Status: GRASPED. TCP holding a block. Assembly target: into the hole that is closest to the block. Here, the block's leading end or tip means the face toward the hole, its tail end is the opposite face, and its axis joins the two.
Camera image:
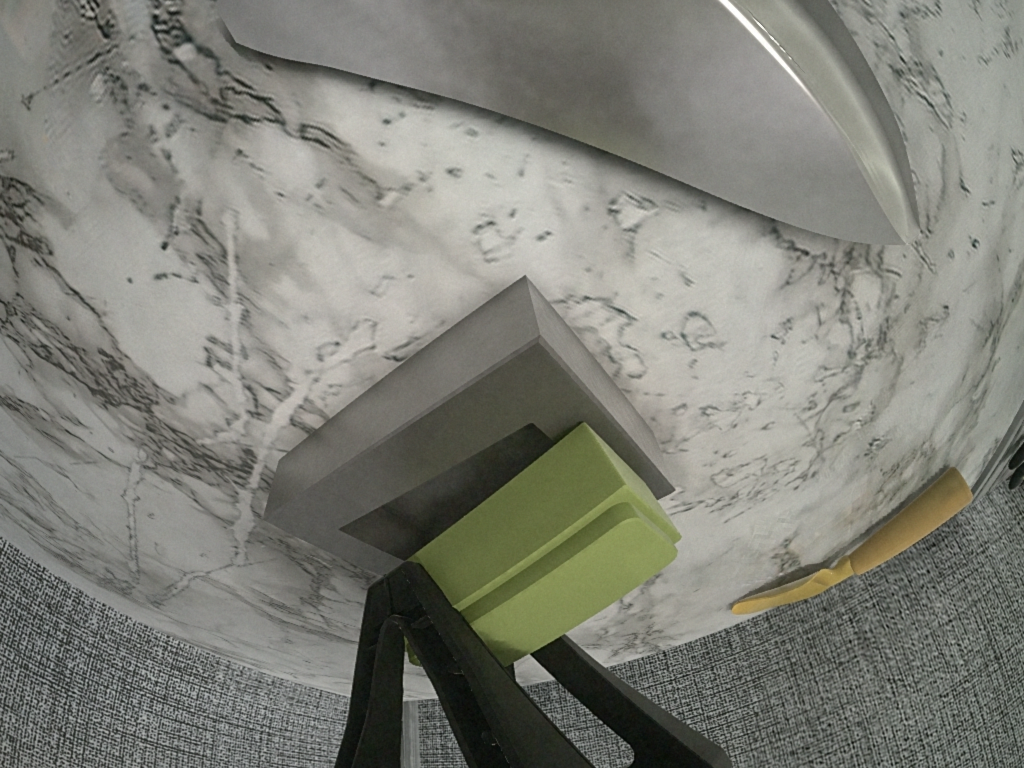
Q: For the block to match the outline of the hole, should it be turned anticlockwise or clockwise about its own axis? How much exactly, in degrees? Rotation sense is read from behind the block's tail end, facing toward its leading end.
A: 0 deg

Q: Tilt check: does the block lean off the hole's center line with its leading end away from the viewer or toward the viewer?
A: Away

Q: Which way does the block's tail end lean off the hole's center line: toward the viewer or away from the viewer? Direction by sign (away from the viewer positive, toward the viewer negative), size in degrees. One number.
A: -8

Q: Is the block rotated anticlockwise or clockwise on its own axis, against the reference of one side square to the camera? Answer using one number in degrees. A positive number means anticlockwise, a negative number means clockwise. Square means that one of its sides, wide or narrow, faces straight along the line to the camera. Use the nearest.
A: 26

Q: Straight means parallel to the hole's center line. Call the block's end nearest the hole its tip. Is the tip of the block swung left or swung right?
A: It's swung left.

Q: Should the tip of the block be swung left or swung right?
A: It should be swung right.
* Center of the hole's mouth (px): [464, 513]
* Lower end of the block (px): [513, 535]
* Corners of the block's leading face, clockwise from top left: [377, 580], [583, 420], [645, 482], [464, 610]
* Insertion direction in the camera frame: [-0.09, -0.67, 0.74]
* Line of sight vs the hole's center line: 58 deg
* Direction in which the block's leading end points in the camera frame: [-0.28, -0.53, 0.80]
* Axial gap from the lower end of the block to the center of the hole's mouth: 8.1 mm
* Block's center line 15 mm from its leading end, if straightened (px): [519, 592]
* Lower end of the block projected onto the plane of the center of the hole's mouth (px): [510, 507]
